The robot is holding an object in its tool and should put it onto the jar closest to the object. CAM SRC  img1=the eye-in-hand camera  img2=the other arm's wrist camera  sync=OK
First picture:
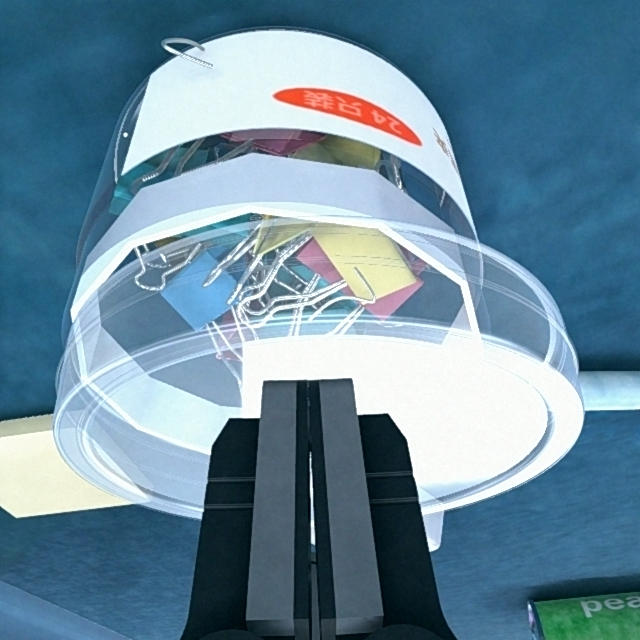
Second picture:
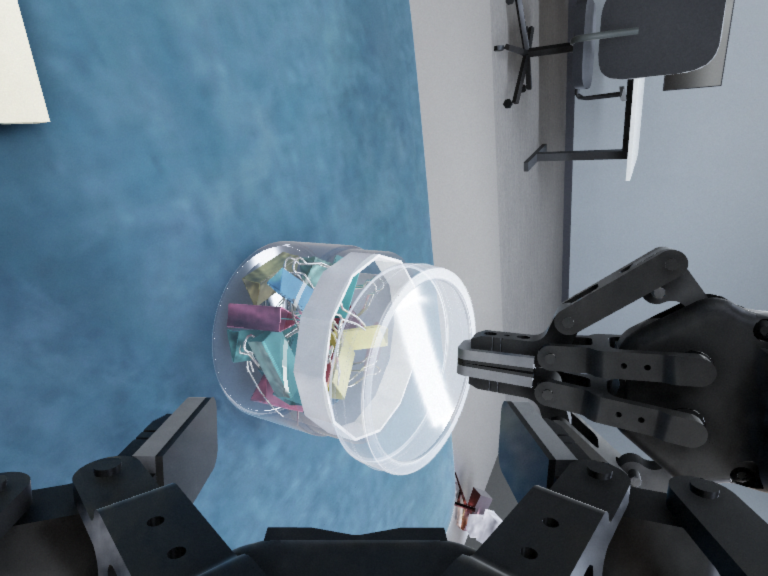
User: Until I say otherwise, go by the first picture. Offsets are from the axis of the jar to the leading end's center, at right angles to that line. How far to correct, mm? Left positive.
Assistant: 8.3 mm
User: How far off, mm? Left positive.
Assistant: -8.3 mm
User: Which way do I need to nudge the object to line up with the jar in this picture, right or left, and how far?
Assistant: Left, 8.3 mm
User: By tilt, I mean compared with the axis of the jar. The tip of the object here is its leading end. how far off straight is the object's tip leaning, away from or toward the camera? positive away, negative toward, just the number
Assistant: -7°
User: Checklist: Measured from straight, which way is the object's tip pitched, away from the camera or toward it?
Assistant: The tip is pitched 7° toward the camera.
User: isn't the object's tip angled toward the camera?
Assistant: yes
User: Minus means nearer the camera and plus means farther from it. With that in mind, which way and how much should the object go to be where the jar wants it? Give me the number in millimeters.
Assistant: +6.3 mm
